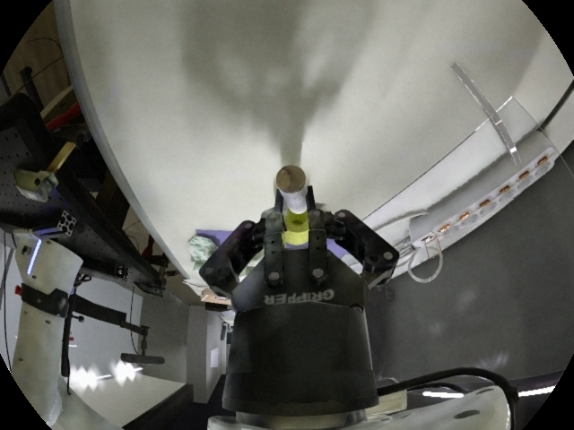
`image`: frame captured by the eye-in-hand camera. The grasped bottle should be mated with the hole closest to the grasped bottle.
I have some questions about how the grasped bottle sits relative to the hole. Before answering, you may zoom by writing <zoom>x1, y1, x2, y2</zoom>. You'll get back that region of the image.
<zoom>230, 130, 350, 250</zoom>
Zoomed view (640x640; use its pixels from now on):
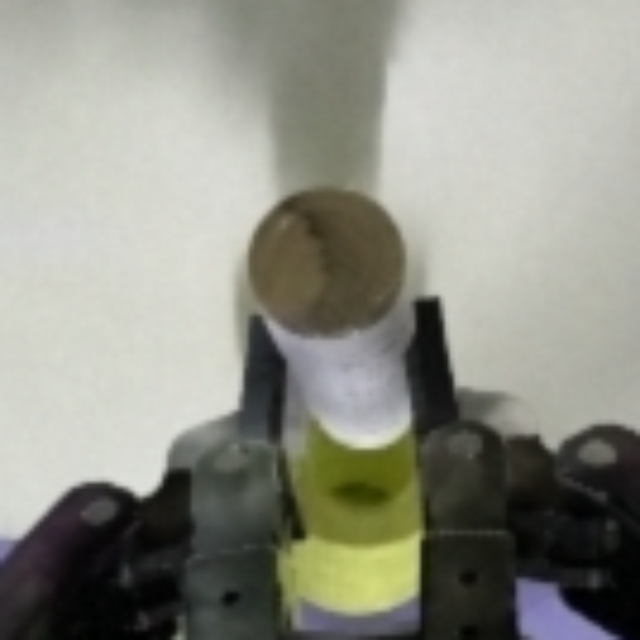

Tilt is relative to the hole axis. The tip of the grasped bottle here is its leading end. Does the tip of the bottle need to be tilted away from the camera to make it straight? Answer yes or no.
no

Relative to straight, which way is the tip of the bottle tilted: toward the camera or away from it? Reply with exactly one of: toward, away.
away

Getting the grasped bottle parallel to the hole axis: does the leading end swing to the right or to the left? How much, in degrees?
5° left

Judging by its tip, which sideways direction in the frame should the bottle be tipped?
Left

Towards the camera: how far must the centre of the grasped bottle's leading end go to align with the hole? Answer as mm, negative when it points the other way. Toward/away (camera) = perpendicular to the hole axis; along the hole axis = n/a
0.2
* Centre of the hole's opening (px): (361, 459)
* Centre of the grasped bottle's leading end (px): (366, 401)
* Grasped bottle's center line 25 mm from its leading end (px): (356, 363)
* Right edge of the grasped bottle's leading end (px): (417, 403)
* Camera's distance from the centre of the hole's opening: 26.1 cm
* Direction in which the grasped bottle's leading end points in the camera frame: [0.13, 0.24, 0.96]
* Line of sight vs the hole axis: 31°
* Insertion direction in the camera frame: [0.01, 0.52, 0.85]
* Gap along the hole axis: 22.6 mm
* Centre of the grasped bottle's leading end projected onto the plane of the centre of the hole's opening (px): (362, 458)
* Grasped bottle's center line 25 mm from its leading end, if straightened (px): (371, 327)
